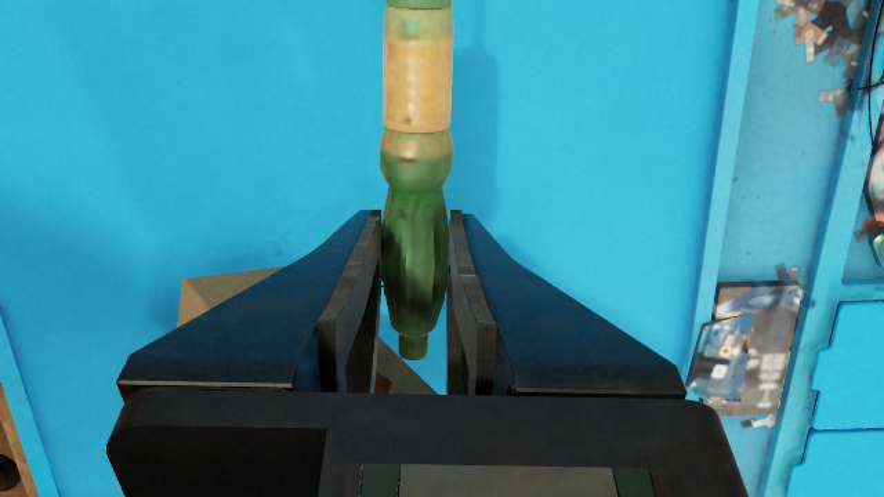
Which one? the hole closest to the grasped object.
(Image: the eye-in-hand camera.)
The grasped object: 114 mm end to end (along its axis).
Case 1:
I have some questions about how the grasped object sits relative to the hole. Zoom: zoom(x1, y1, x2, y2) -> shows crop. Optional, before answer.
zoom(170, 17, 650, 497)
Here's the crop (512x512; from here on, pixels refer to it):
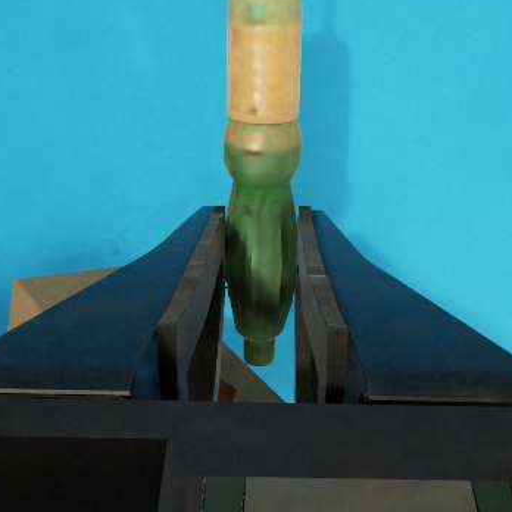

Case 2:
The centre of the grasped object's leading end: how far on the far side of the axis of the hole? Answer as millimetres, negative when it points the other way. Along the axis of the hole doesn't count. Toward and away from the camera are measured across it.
1

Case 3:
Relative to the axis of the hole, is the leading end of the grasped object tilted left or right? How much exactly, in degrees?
right, 13°
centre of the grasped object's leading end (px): (258, 358)
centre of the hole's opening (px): (201, 394)
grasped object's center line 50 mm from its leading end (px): (262, 136)
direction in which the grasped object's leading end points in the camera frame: [-0.03, 0.92, 0.40]

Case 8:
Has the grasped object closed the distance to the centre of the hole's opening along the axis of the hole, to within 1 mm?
no
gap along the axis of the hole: 12 mm
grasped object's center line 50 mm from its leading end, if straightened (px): (319, 145)
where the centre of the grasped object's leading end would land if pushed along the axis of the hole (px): (246, 402)
